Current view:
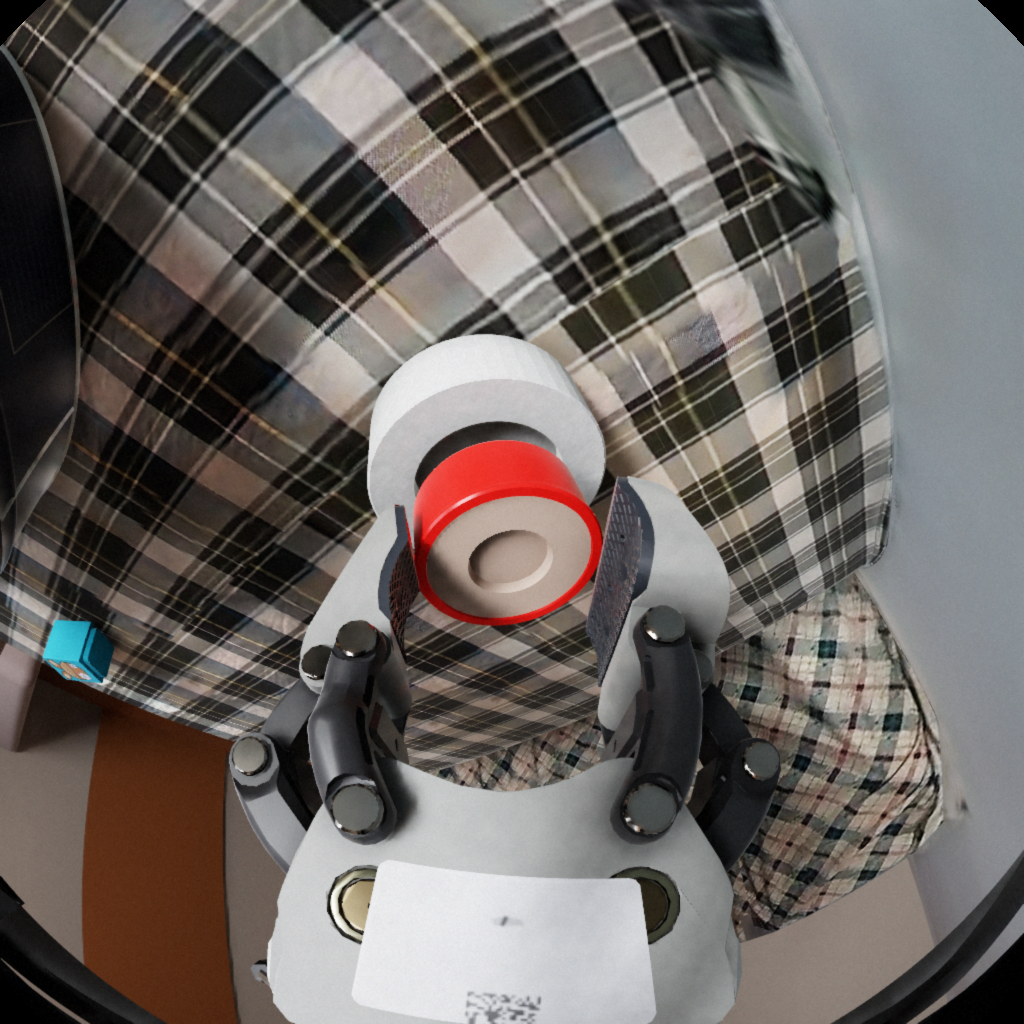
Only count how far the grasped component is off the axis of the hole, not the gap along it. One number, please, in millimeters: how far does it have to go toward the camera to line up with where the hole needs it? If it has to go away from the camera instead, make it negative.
-5.9 mm

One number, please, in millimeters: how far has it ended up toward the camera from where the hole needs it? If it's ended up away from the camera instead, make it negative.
+5.9 mm

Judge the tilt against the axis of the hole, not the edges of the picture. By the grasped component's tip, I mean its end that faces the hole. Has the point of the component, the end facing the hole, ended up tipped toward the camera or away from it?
Away from it

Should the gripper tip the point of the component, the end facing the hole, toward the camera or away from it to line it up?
Toward the camera

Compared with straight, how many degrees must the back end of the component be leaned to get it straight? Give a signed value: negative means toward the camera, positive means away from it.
+7°
